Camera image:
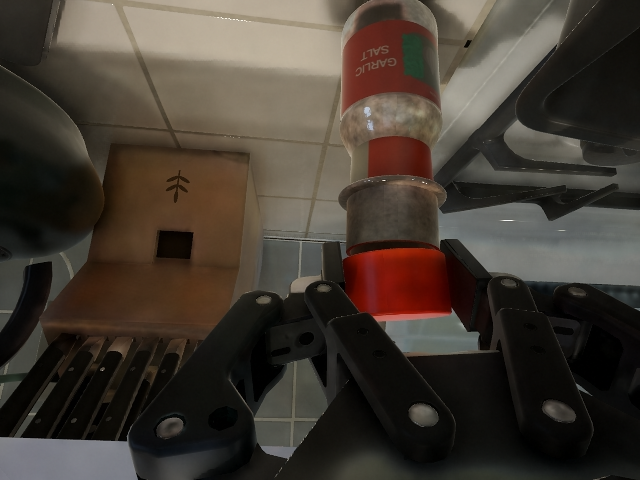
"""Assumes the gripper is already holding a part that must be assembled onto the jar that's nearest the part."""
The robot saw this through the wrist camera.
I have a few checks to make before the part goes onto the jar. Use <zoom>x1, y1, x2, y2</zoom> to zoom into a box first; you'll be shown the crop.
<zoom>270, 190, 470, 390</zoom>
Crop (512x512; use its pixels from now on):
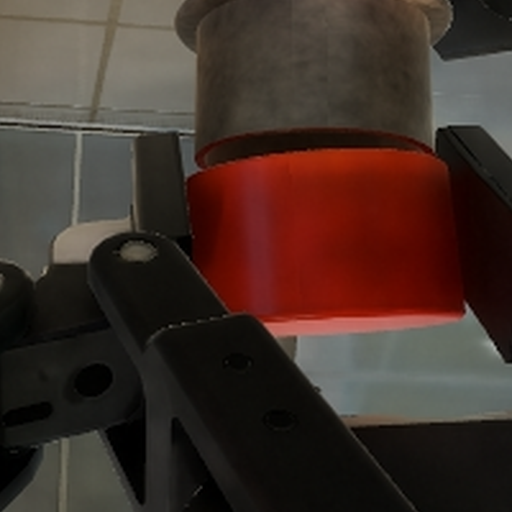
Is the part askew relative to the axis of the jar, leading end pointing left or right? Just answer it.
left
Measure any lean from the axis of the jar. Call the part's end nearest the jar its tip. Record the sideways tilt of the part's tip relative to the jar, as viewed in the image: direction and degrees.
Left, 4°
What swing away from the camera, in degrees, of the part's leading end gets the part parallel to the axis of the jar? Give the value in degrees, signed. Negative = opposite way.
2
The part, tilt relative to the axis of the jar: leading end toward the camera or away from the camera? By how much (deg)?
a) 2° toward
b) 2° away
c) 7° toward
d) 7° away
a
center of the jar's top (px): (312, 160)
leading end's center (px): (309, 179)
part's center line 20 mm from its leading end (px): (321, 305)
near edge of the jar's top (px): (312, 127)
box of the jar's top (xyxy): [194, 127, 434, 188]
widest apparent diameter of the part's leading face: 271 px
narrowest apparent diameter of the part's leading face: 53 px
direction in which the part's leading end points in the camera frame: [-0.04, -0.97, 0.26]
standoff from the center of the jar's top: 2 mm
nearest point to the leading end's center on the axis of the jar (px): (312, 175)
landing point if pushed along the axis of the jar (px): (309, 164)
